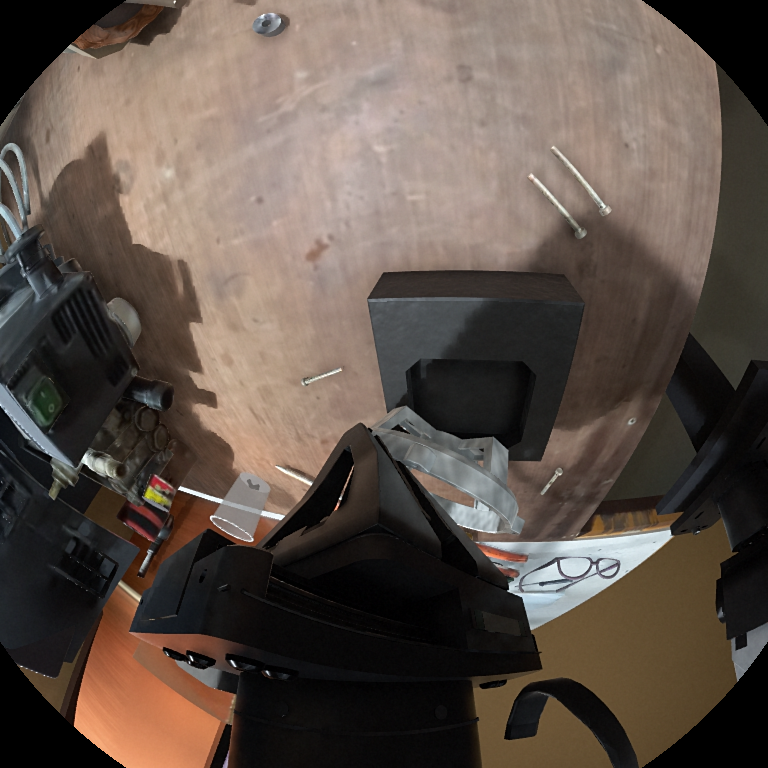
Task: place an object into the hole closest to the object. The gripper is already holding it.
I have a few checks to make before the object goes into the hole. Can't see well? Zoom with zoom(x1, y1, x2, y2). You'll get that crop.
zoom(260, 290, 590, 620)
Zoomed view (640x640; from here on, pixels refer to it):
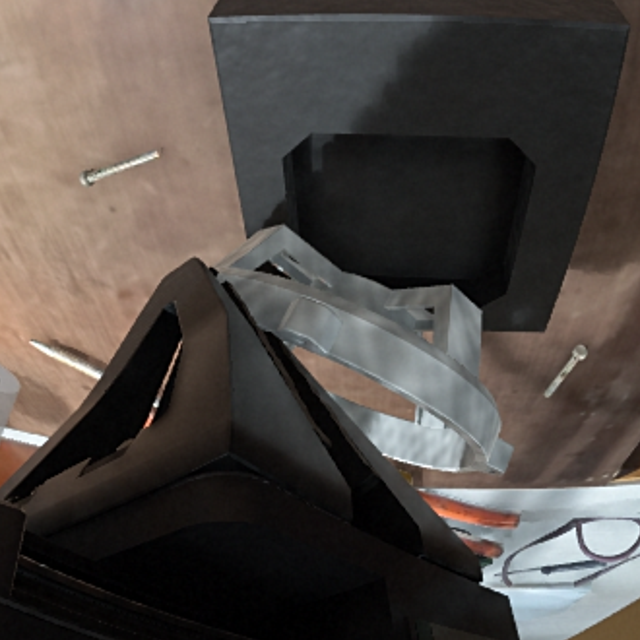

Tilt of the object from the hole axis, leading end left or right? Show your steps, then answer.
Leading end at [368, 304]
20 mm back along its center line: [336, 370]
If it were straight, that would be at [361, 367]
The difference has a component of 26.4 px left
At about 3.99 px/mm, that's 26.4 / 3.99 = 6.6 mm
Its rear end leans asin(6.6 / 20) = 19° that way, so its leading end points right
Answer: right

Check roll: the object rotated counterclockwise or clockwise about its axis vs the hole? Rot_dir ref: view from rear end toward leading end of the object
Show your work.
Across its leading end, its midline runs from [271, 267] to [471, 343]
Matched to the hole, that would run from [271, 268] to [471, 341]
So it's rolled about 2° clockwise
Answer: clockwise

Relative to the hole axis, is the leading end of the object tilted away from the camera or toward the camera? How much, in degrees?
16 deg toward

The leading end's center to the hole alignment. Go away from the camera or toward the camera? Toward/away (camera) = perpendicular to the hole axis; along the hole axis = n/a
toward

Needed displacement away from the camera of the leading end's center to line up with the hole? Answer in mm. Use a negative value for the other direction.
-3.4

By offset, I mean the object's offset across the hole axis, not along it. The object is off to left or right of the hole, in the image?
Left
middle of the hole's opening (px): [405, 232]
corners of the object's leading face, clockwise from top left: [252, 211], [489, 296], [458, 376], [285, 308]
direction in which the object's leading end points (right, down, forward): [0.48, -0.77, 0.43]
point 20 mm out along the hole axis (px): [404, 284]
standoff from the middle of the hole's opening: 24.6 mm
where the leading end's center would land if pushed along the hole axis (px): [373, 239]
